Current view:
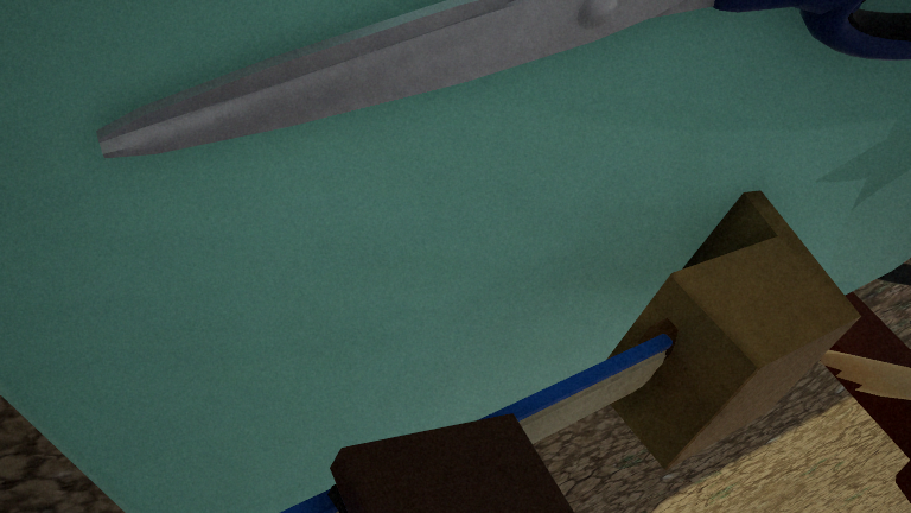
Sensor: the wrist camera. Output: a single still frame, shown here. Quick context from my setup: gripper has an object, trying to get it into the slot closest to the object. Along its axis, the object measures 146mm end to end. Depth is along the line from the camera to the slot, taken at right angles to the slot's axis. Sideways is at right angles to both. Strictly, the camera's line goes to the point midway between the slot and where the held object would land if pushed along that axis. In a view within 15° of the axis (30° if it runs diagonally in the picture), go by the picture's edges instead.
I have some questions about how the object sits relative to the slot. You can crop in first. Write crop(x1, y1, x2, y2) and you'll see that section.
crop(490, 180, 760, 450)
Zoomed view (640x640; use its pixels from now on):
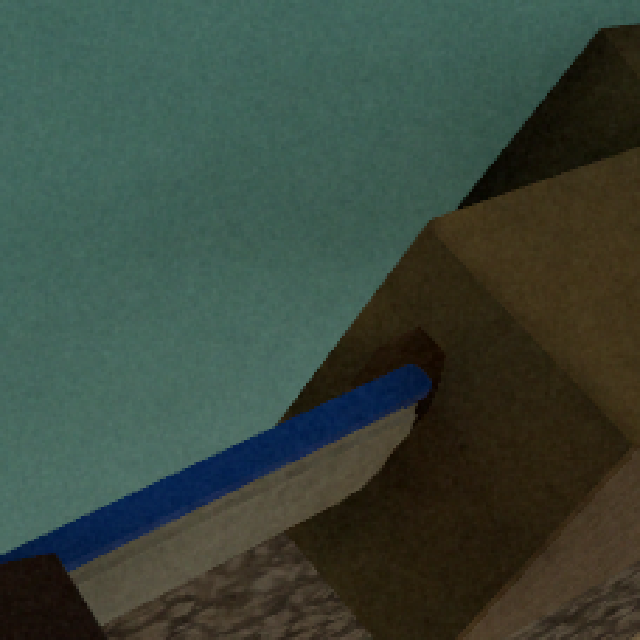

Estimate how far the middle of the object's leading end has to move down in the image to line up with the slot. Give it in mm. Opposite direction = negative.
-1.7

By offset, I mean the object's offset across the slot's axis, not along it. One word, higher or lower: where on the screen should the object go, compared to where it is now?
higher

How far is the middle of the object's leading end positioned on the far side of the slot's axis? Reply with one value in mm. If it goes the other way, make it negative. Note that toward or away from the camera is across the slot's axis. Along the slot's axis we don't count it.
-0.2

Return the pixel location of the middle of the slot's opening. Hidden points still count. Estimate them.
[385, 400]

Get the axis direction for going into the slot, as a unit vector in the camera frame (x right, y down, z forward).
[0.74, -0.19, 0.65]

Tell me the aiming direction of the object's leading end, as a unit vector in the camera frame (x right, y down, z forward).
[0.72, -0.21, 0.66]

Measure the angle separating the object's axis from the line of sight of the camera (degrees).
39.9

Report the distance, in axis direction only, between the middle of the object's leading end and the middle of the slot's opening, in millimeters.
0.8

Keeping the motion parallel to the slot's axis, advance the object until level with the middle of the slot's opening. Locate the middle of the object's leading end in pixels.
[397, 419]

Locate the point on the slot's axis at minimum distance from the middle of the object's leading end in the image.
[379, 402]

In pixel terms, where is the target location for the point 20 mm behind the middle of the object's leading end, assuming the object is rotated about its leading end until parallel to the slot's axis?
[221, 496]

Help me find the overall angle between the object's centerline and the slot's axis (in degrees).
1.6
